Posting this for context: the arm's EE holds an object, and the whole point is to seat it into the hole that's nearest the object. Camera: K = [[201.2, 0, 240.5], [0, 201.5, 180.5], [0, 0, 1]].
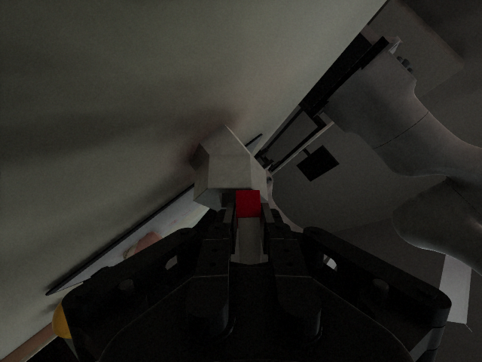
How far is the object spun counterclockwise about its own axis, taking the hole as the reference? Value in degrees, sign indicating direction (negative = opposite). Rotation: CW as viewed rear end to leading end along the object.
1
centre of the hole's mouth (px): [230, 200]
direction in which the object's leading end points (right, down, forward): [-0.02, -0.90, 0.43]
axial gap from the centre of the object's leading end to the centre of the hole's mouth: 2.9 mm
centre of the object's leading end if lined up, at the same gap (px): [230, 204]
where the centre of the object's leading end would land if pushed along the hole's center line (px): [247, 195]
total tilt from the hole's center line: 1°
